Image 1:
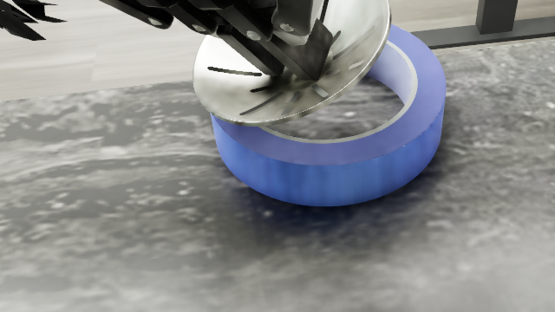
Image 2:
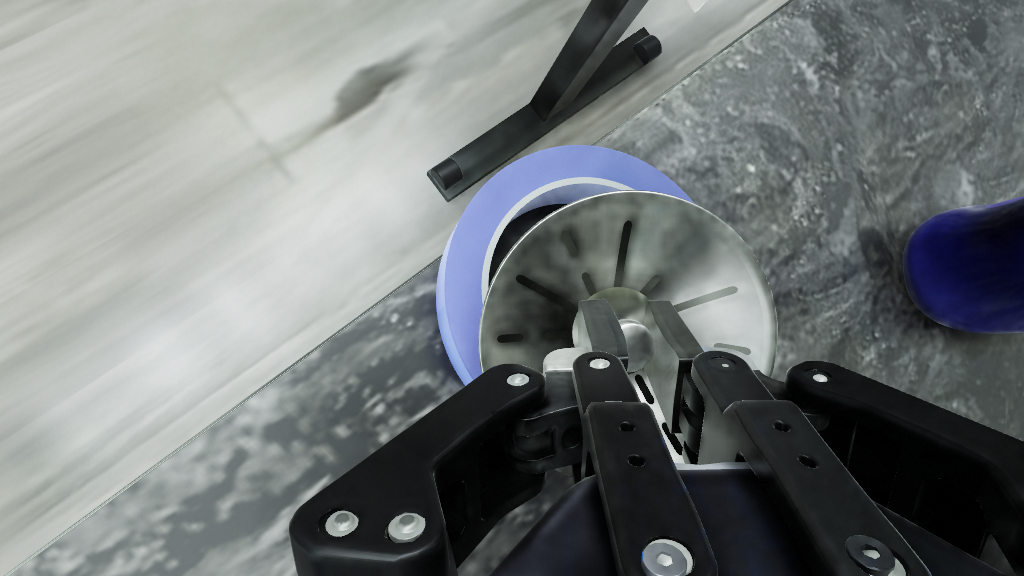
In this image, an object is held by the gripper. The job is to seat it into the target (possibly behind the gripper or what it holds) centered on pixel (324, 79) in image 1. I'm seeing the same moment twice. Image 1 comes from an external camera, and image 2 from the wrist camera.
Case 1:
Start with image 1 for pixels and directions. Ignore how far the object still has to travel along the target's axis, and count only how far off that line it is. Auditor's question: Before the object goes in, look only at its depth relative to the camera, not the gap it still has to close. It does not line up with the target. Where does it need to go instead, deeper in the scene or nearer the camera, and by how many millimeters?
Deeper in the scene, 11.9 mm

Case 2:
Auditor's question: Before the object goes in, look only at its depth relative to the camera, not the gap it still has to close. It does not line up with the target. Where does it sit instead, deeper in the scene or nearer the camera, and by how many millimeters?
Nearer the camera, 11.9 mm

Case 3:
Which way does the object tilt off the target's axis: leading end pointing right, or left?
Right

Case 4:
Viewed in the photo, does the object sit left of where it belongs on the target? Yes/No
Yes

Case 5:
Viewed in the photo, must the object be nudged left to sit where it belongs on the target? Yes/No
No

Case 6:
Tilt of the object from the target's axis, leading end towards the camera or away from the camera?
Away

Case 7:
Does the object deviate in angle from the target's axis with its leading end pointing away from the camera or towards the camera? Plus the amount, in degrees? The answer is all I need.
Away, 6°
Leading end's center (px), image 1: [302, 67]
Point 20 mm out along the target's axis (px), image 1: [323, 43]
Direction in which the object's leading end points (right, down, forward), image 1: [0.40, 0.57, 0.72]
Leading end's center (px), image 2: [616, 330]
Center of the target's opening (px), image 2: [597, 290]
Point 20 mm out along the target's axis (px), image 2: [622, 281]
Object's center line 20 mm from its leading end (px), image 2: [631, 344]
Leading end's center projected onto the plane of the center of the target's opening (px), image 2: [595, 334]
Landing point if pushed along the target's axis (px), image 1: [304, 98]
